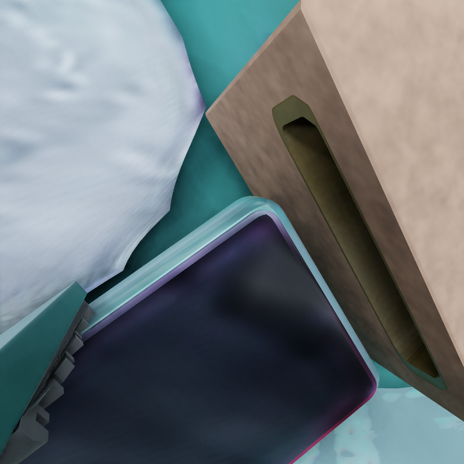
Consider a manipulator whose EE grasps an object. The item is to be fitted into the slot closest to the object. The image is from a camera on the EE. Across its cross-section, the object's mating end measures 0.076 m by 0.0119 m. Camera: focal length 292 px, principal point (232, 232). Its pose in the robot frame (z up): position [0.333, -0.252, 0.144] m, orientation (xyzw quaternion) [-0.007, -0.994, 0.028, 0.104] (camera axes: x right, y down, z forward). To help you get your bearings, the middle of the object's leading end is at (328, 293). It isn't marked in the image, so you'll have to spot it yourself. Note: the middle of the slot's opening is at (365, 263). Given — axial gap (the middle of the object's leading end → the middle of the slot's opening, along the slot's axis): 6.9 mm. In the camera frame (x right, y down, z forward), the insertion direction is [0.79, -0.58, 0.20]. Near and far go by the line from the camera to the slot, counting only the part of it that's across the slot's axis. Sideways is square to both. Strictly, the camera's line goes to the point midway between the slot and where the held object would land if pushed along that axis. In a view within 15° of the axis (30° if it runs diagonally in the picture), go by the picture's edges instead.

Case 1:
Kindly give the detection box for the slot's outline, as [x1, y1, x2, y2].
[277, 112, 444, 384]

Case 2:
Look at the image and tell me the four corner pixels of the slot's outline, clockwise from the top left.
(277, 128), (310, 112), (444, 384), (400, 358)

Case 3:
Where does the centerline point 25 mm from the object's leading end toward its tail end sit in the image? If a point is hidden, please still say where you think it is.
(260, 346)

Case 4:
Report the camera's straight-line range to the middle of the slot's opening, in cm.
8.0 cm

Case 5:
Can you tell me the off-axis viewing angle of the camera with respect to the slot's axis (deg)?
63.2 degrees

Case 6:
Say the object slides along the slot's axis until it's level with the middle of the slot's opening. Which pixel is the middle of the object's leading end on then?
(345, 279)

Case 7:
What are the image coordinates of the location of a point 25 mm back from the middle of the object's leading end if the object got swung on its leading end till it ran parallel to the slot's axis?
(262, 349)

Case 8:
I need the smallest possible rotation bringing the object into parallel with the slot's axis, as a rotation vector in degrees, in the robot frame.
[3, -5, 0]

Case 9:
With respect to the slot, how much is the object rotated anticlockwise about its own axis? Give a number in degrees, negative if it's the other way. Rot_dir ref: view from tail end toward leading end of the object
-1.4

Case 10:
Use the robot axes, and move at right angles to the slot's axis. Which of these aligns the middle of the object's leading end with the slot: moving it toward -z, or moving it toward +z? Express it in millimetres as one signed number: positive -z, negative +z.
-14.9

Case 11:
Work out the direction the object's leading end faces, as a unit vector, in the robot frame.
[-0.82, -0.57, 0.10]

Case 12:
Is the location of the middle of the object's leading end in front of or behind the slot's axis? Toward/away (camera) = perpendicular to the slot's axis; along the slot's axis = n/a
behind

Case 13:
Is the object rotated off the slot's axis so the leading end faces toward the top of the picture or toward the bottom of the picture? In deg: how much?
down, 2.8 degrees

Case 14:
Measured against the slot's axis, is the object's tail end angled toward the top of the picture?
yes
